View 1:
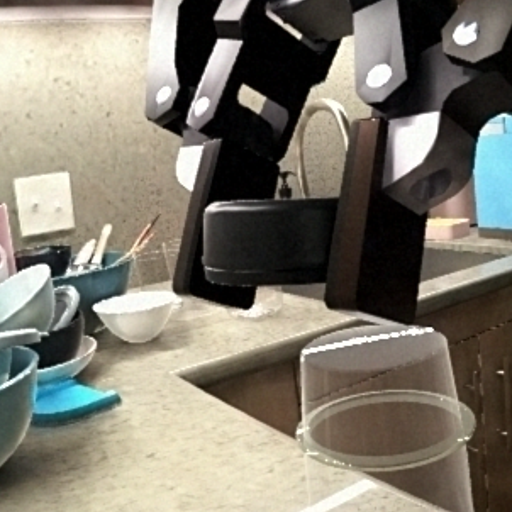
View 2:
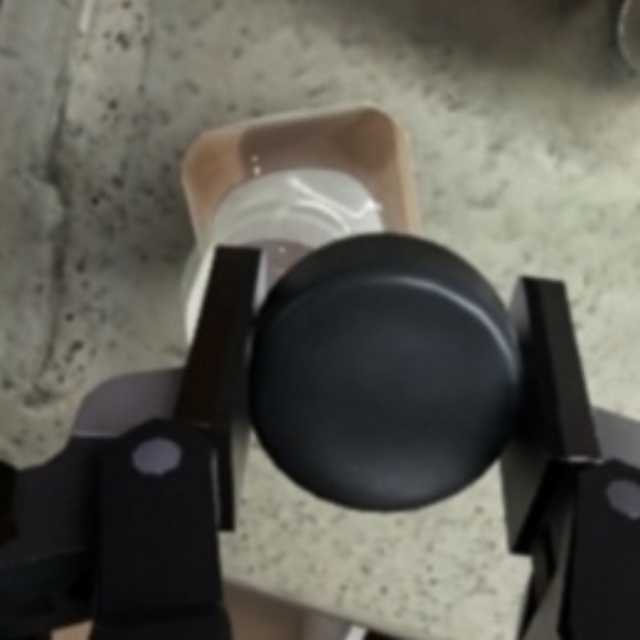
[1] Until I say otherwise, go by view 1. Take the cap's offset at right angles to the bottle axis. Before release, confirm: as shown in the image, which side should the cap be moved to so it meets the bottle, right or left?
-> Right

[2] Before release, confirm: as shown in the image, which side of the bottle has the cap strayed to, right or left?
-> Left

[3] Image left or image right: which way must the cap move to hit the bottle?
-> Image right

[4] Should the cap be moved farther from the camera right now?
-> No

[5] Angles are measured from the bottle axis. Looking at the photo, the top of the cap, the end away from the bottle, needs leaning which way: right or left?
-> left

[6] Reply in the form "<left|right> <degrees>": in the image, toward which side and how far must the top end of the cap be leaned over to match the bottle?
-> left 3

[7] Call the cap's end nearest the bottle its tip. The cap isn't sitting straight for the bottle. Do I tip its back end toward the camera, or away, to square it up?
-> Toward

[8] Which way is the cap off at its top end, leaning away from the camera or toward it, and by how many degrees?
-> Away from the camera, 5°

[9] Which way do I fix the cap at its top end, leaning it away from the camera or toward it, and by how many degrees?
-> Toward the camera, 5°
